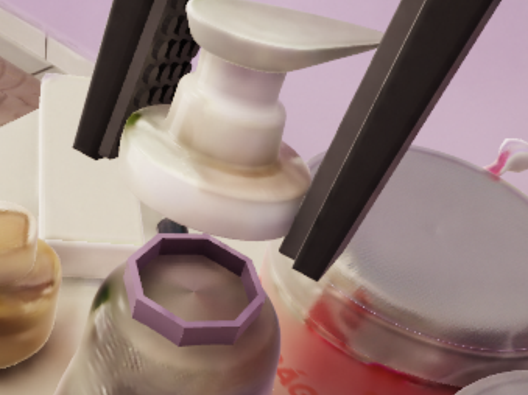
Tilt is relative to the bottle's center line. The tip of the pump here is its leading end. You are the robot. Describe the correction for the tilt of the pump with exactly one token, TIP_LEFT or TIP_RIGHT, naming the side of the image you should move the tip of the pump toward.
TIP_RIGHT
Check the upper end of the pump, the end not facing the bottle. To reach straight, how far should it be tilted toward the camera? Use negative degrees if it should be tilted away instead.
11°
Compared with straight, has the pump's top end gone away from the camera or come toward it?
Away
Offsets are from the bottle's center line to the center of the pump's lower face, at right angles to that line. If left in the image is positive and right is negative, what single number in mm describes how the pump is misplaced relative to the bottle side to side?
+2 mm
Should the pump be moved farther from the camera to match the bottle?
Yes
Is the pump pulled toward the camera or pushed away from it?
pulled
